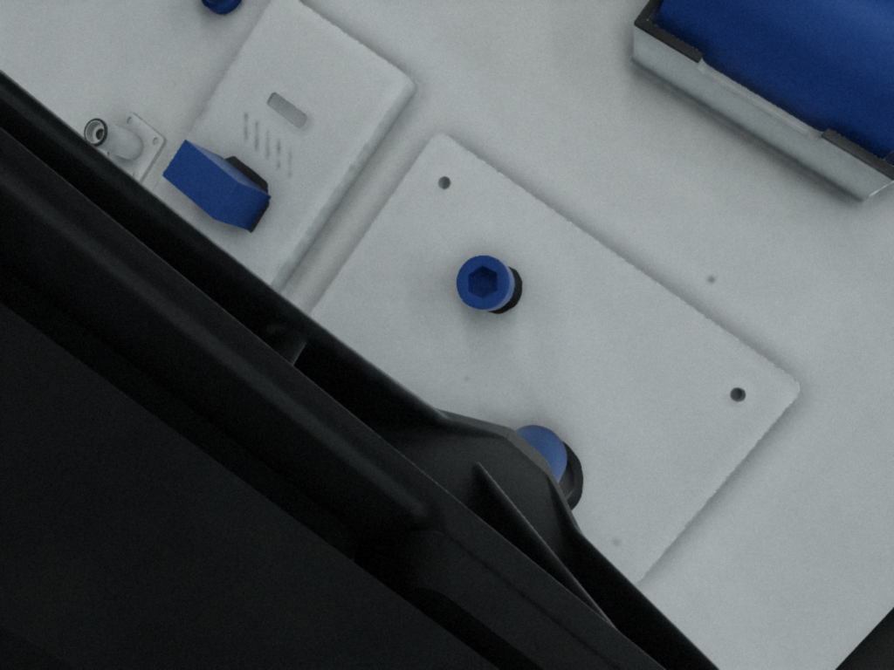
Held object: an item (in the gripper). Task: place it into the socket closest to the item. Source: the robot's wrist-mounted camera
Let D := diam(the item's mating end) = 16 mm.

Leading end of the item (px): (535, 455)
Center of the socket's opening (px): (539, 477)
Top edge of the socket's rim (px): (539, 443)
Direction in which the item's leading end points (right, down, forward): [0.33, -0.11, 0.94]
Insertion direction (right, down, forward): [0.27, 0.02, 0.96]
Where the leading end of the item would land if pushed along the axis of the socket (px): (536, 454)
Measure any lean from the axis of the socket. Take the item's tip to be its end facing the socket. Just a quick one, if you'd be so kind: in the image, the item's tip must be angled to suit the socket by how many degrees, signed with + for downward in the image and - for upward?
+6.9°
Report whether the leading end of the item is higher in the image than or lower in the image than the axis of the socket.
Higher
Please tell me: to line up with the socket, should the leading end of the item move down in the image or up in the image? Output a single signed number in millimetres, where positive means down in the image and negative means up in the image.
6
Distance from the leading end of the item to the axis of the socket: 6 mm
